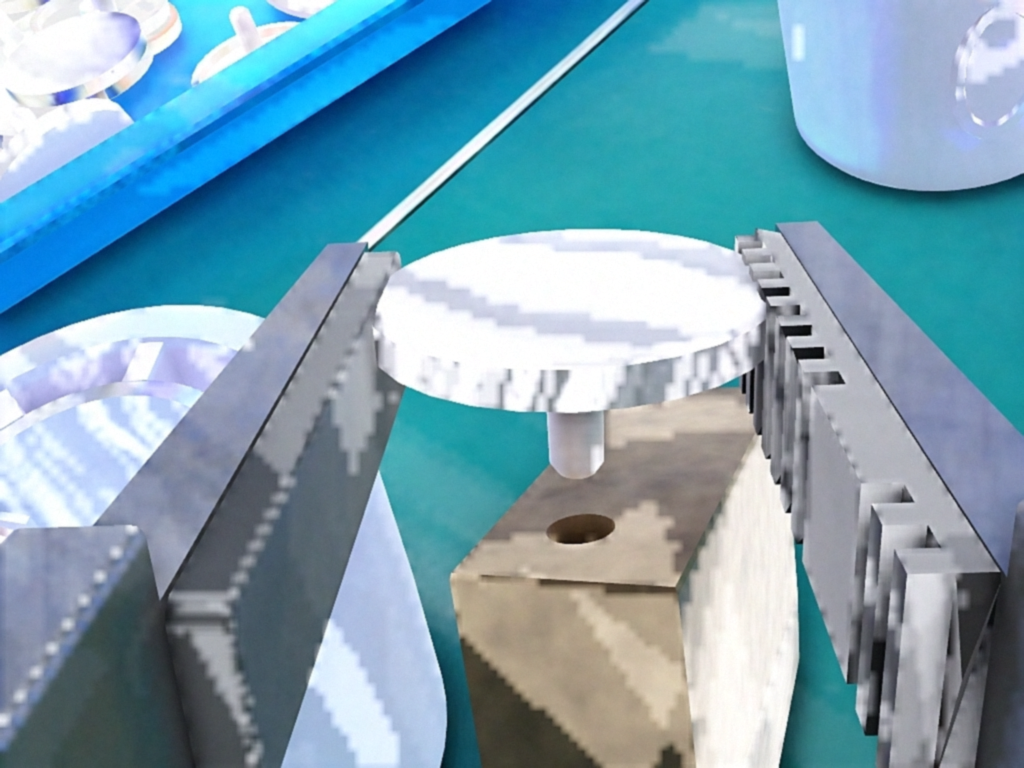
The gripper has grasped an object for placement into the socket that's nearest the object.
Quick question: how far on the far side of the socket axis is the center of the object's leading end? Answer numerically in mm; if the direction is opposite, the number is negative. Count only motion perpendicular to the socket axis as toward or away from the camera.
1.8
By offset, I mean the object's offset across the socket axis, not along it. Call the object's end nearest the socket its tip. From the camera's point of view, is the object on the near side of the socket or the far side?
The far side.
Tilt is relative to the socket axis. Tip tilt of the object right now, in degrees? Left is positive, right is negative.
+5°
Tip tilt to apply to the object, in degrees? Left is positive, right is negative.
-5°
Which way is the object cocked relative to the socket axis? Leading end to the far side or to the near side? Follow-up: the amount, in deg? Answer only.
Far side, 7 deg
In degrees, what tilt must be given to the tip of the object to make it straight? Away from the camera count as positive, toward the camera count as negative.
-7°
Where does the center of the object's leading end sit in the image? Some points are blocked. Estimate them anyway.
(577, 469)
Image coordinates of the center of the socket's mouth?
(580, 528)
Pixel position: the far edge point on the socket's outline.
(578, 514)
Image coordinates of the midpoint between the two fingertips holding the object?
(572, 303)
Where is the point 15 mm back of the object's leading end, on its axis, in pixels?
(571, 303)
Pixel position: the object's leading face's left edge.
(550, 471)
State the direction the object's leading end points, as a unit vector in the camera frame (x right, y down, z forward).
[0.06, 0.91, 0.40]
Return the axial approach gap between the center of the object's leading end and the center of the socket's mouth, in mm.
4.6 mm
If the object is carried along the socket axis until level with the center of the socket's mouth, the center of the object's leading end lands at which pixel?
(583, 519)
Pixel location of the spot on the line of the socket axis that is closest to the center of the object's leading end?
(573, 478)
